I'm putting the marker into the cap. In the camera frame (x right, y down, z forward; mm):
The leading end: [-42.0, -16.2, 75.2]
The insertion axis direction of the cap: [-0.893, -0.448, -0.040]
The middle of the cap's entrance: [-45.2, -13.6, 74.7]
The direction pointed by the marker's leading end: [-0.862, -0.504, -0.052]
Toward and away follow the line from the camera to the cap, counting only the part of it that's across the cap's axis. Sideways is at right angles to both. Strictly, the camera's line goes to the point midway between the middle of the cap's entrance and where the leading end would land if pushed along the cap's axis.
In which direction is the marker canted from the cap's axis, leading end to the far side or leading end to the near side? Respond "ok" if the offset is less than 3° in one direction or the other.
ok

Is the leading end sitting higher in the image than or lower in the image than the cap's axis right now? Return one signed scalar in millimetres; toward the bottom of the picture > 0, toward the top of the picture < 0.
-3.8

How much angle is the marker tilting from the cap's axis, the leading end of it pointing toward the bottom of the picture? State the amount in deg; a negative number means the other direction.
-4
